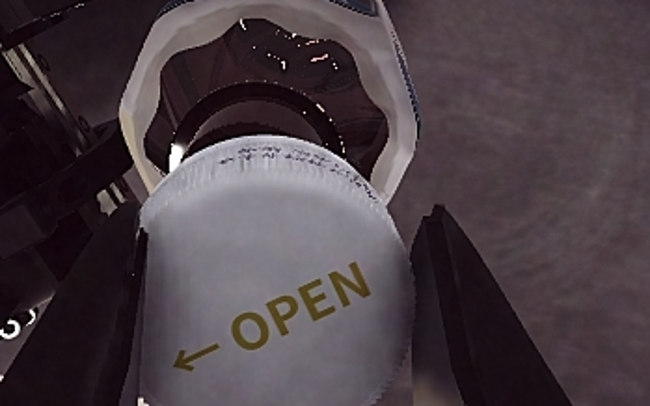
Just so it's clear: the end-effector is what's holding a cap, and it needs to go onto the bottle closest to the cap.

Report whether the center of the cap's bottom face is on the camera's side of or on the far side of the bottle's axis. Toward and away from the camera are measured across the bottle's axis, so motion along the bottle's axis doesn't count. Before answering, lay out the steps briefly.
Leading end at [263, 262], bottle at [249, 196]
Gap along the axis ≈ 38.0 mm
Pushed straight on, it lands at [284, 157]
Its miss has a component of 45.0 px towards the camera
Scale that way ≈ 5.96 px/mm
Offset = 45.0 / 5.96 = 7.6 mm
Answer: Camera's side
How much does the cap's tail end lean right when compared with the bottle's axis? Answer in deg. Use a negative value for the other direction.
5
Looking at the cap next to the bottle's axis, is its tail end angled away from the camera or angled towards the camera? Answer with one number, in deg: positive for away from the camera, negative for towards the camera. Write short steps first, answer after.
If it were straight, the cap would be seen about 26° from end-on
It's seen about 21° from end-on
Its tail end leans 26 - 21 = 5° towards the camera, so its leading end points away from the camera
Answer: -5
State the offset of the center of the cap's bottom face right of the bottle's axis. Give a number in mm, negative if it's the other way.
3.9
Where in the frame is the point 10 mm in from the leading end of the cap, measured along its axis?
[266, 297]
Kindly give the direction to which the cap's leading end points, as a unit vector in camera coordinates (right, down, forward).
[-0.14, -0.19, 0.97]
